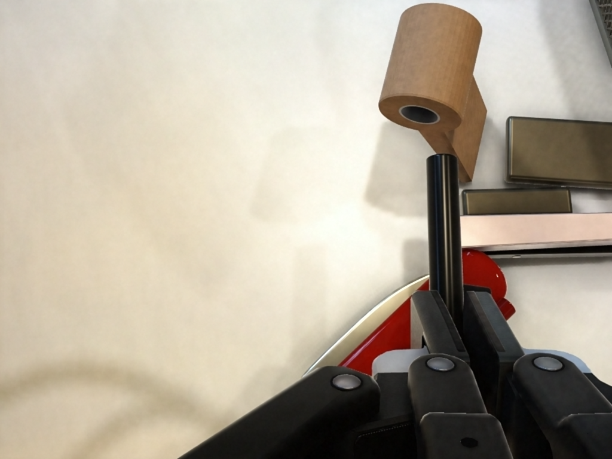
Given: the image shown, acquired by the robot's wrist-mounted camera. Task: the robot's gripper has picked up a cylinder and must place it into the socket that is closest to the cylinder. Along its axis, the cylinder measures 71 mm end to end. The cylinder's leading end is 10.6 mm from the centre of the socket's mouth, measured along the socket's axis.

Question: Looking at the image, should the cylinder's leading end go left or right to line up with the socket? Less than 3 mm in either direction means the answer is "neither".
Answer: left
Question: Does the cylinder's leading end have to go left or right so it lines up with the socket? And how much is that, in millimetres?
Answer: left, 8.7 mm
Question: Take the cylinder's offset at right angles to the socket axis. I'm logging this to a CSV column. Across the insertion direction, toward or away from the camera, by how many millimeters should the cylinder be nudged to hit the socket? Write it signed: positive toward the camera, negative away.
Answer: 1.6
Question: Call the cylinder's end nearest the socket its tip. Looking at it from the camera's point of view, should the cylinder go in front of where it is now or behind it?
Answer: front
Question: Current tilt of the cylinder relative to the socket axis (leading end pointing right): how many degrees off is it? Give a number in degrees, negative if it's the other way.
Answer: -14
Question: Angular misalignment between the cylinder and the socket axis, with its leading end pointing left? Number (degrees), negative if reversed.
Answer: 14
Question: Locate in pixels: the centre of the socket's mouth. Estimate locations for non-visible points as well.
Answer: (419, 114)
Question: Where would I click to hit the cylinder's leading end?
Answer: (441, 158)
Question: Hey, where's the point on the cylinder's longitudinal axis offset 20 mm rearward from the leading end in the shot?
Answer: (444, 229)
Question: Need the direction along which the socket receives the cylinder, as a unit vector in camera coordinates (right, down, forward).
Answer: [0.25, -0.95, 0.19]
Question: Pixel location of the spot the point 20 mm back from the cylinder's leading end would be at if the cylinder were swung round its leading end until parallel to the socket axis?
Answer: (425, 227)
